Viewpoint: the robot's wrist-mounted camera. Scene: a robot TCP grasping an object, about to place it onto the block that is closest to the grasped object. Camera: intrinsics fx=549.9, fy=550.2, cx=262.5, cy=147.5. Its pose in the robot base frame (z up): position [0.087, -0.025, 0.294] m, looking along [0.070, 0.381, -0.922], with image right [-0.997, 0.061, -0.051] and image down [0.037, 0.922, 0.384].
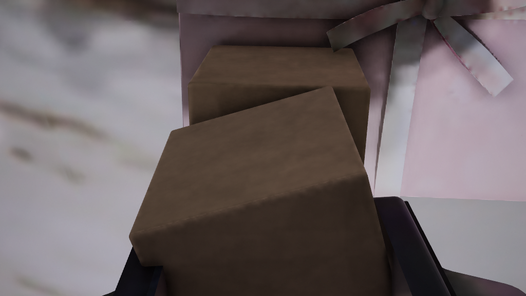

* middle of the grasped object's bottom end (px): (276, 191)
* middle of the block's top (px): (276, 176)
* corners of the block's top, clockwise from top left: (186, 82), (372, 87), (356, 259), (193, 252)
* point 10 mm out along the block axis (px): (275, 192)
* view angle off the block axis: 26°
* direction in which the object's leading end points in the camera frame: [0.00, -0.40, 0.92]
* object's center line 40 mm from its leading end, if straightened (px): (270, 285)
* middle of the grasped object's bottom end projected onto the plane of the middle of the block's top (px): (277, 173)
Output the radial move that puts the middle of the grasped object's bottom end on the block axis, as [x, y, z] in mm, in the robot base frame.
[0.4, 0.8, 0.0]
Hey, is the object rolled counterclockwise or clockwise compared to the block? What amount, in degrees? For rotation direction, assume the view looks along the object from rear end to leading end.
counterclockwise, 17°
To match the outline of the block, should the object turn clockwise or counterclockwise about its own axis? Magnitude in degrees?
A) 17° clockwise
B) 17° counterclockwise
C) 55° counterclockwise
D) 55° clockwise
A
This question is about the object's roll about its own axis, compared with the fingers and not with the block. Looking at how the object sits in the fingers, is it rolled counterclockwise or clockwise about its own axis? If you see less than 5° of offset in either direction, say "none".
counterclockwise
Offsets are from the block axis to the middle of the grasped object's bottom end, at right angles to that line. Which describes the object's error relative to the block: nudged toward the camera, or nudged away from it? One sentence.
It's nudged toward the camera.
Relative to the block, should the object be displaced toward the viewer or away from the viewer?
Away from the viewer
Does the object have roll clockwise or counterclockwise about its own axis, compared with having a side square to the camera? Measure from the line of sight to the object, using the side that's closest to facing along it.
counterclockwise
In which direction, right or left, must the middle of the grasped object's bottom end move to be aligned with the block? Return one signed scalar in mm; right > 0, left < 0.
-0.3
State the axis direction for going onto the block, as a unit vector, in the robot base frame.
[0.00, 0.00, -1.00]
